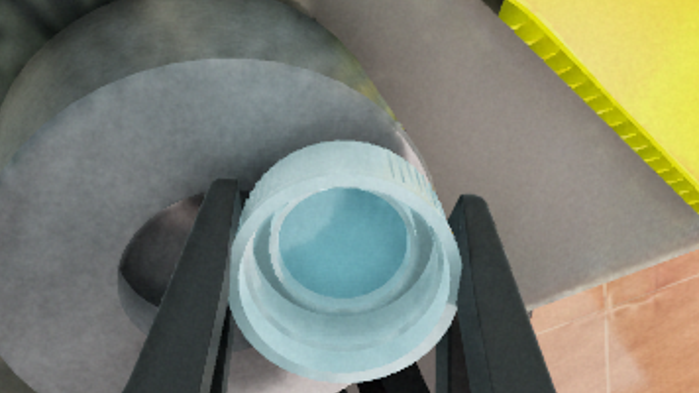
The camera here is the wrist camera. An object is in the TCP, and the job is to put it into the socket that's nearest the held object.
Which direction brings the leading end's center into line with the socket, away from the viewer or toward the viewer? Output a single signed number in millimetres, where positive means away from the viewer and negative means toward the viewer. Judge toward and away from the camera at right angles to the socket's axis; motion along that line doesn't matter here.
5.3

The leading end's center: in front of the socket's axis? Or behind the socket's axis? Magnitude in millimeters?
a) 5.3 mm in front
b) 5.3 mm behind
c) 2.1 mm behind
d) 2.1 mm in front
a

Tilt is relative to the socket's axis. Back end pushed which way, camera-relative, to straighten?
Away from the camera.

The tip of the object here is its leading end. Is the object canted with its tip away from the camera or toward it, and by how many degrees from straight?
Tip away from the camera, 13°

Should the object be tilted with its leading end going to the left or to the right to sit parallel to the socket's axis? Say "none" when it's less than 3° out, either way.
Left

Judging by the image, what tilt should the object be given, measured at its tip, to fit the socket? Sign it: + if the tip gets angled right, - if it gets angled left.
-11°
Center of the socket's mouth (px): [223, 277]
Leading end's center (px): [342, 233]
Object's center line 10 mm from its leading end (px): [343, 264]
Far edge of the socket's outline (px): [251, 347]
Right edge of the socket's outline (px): [321, 244]
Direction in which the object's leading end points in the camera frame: [-0.03, -0.42, 0.91]
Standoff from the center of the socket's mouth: 5.8 mm
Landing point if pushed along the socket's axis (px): [333, 212]
